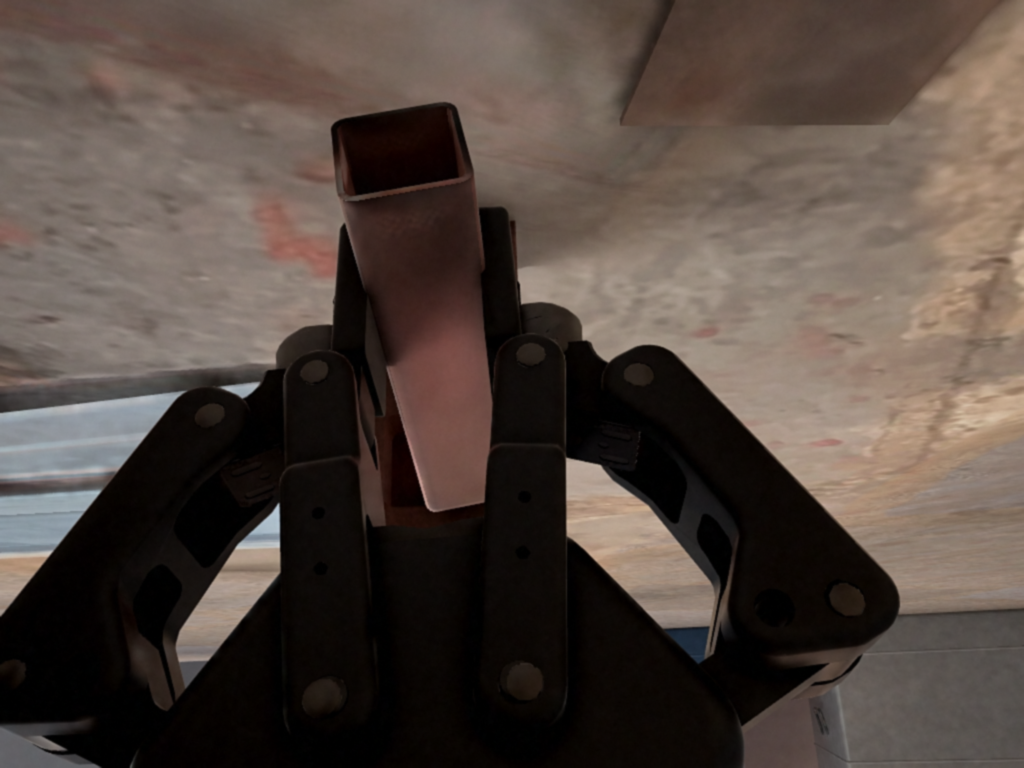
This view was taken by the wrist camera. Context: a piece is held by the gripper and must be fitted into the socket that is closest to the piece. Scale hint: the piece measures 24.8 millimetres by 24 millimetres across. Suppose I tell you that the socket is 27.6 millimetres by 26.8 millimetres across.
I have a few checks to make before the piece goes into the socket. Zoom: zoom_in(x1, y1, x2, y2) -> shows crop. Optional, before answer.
zoom_in(270, 200, 650, 580)
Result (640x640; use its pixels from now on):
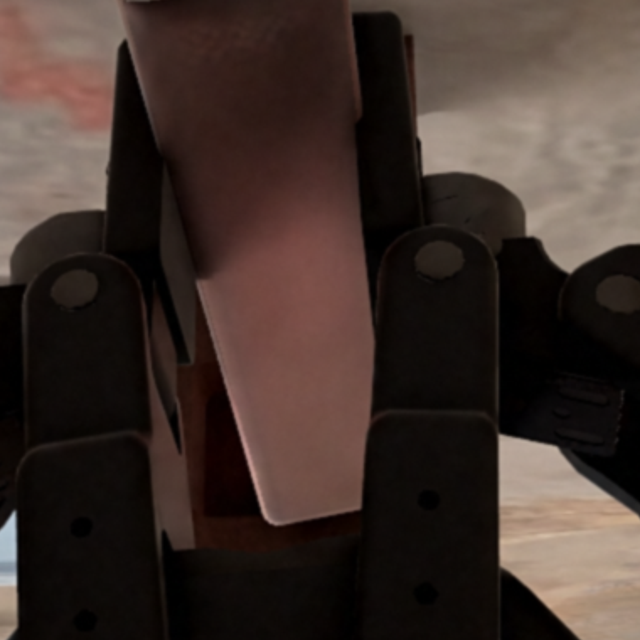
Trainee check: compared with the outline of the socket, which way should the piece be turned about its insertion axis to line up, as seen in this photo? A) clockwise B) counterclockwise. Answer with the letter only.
A
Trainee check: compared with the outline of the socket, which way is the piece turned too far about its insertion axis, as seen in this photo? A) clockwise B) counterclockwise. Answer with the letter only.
B
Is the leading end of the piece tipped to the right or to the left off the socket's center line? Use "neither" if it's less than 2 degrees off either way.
Right
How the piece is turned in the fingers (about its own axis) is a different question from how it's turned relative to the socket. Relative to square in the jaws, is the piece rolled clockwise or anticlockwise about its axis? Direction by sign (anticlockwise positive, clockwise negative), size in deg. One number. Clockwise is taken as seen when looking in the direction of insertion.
+6.9
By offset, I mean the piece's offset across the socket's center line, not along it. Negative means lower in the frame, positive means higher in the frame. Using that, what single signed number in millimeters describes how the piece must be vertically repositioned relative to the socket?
+3.9 mm
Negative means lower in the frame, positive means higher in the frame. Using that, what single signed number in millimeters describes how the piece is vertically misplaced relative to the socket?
-3.9 mm
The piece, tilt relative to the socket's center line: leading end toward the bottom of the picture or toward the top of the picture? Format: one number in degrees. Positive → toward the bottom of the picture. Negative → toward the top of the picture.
+17.9
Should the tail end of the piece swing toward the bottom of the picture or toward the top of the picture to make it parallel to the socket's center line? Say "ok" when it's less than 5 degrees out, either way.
Down
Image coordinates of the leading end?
(326, 450)
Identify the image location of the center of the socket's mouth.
(270, 435)
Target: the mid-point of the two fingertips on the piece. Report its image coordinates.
(268, 74)
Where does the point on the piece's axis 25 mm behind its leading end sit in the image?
(308, 363)
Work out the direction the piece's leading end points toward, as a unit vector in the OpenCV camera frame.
[0.06, 0.61, 0.79]
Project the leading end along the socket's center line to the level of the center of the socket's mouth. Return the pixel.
(327, 457)
